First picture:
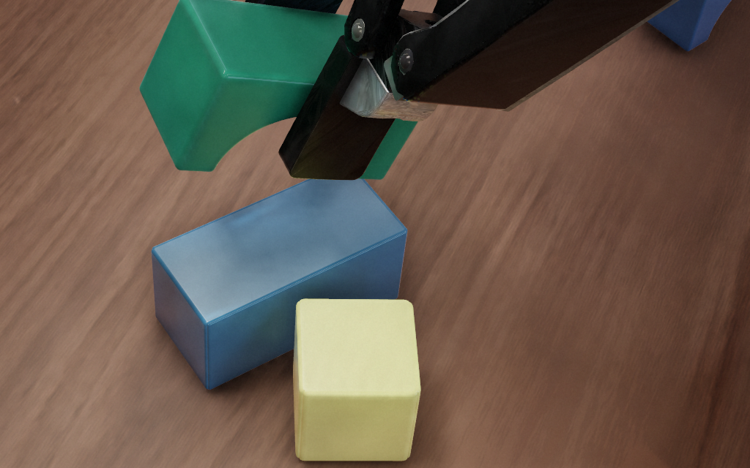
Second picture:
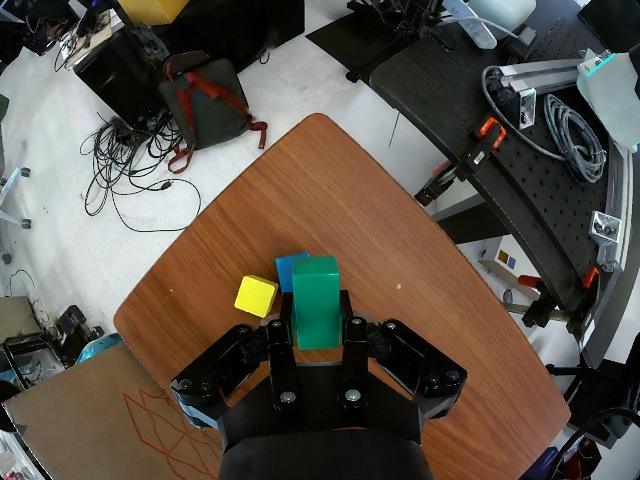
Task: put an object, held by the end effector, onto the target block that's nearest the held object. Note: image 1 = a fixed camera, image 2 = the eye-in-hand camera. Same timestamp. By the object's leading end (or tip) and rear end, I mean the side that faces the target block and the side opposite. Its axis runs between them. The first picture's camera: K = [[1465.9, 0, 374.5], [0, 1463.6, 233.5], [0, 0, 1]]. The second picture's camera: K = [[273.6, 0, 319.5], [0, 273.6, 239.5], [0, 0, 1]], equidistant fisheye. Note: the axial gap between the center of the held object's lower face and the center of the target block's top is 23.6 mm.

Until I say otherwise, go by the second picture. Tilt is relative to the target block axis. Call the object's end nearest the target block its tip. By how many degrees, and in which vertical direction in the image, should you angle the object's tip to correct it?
24° down
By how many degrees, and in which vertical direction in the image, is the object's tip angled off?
24° up
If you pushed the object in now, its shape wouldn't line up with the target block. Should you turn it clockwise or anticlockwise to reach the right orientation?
Turn it anticlockwise.
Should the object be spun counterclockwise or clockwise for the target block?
Counterclockwise
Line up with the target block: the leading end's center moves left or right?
Left
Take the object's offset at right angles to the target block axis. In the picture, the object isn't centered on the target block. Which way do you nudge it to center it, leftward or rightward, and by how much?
Leftward, 13.9 mm
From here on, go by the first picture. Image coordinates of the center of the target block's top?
[281, 238]
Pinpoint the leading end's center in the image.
[263, 136]
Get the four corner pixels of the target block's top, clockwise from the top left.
[147, 246], [349, 158], [411, 230], [205, 327]
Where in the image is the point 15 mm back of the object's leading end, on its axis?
[287, 91]
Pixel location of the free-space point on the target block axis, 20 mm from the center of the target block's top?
[283, 186]
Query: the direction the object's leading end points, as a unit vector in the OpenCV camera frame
[-0.44, 0.69, 0.57]
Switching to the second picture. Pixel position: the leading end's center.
[316, 293]
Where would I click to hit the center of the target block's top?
[299, 290]
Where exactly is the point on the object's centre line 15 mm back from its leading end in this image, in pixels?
[316, 303]
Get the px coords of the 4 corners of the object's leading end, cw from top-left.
[294, 256], [335, 254], [335, 324], [299, 325]
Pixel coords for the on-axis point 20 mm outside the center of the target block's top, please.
[297, 293]
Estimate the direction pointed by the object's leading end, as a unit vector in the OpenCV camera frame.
[-0.03, -0.32, 0.95]
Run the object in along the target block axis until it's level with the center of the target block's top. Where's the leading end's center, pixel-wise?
[315, 290]
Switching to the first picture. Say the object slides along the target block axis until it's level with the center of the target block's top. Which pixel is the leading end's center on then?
[261, 200]
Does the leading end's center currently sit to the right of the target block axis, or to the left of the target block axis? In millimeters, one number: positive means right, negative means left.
-5.3
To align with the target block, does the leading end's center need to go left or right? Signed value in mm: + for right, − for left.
5.3
